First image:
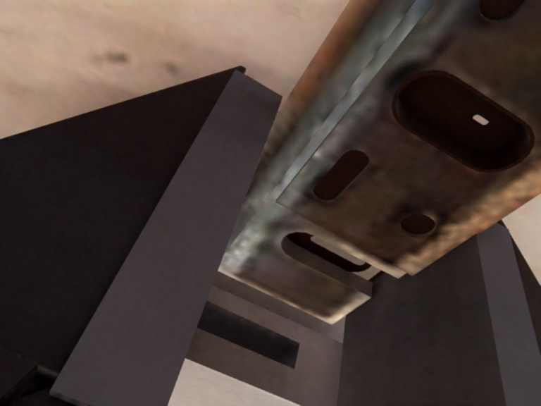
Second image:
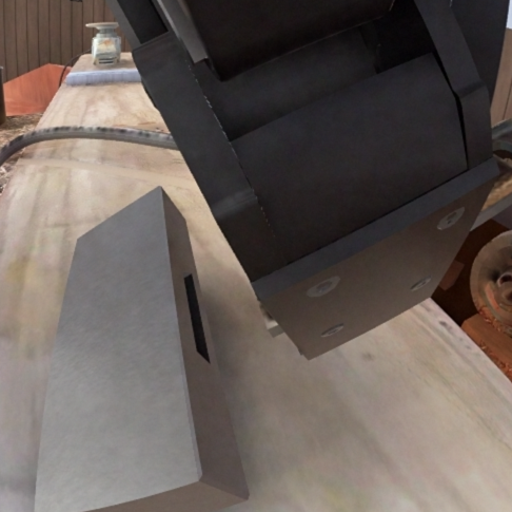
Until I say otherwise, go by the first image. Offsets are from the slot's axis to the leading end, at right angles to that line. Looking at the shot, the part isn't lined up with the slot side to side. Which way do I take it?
Left
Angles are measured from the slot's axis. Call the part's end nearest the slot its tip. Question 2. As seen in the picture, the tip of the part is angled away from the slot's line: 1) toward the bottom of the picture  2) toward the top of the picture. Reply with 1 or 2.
1
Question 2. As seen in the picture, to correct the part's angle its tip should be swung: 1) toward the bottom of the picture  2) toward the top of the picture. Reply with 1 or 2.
2
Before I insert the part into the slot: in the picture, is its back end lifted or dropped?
Lifted
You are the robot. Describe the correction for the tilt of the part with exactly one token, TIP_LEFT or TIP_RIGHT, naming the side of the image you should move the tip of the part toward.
TIP_RIGHT
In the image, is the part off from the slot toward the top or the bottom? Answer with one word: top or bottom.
top
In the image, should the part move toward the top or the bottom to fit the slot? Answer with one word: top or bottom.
bottom
